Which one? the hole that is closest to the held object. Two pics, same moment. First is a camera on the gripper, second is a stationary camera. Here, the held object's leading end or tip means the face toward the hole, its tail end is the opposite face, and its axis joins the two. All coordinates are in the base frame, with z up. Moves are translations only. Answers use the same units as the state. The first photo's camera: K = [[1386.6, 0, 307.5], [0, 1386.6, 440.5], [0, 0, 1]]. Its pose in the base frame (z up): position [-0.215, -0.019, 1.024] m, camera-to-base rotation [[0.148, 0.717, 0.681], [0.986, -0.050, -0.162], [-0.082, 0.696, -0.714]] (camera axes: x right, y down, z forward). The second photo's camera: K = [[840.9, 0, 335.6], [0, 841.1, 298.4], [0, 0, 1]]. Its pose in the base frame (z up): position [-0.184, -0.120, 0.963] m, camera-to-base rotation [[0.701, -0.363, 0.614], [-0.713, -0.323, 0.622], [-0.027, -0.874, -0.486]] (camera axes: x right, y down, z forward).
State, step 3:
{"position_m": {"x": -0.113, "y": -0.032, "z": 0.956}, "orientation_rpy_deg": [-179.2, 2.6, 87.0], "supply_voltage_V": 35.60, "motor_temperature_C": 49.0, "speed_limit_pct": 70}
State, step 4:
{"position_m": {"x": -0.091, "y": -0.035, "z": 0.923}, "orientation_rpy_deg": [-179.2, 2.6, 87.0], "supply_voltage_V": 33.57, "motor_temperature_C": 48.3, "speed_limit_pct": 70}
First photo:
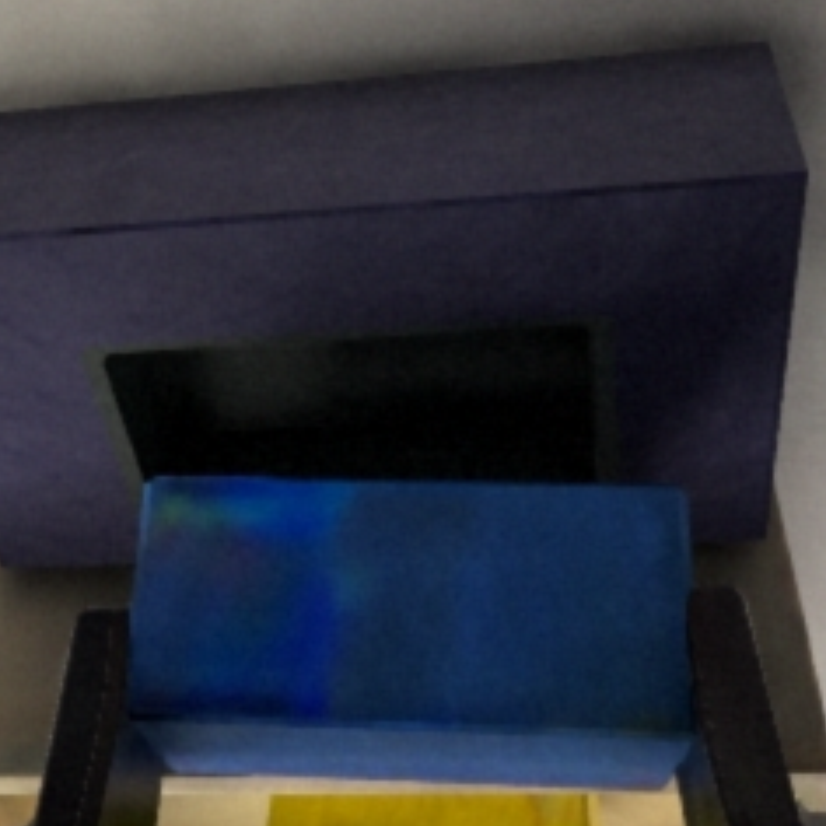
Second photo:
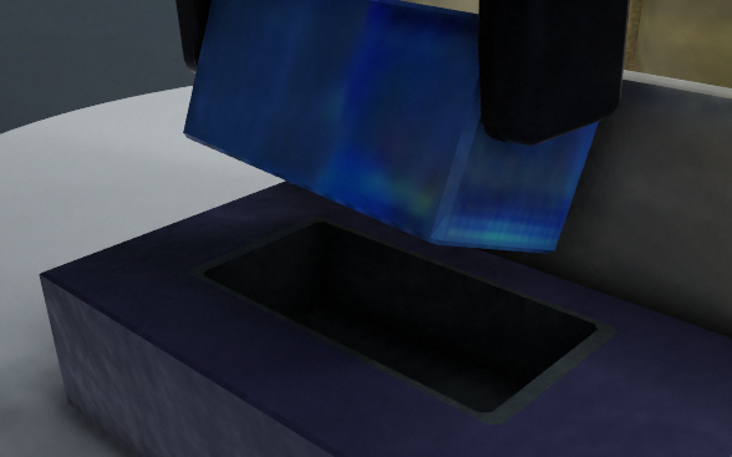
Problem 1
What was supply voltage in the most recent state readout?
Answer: 33.57 V
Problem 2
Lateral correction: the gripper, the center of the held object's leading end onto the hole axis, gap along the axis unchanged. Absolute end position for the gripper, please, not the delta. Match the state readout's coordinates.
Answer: {"x": -0.092, "y": -0.043, "z": 0.923}
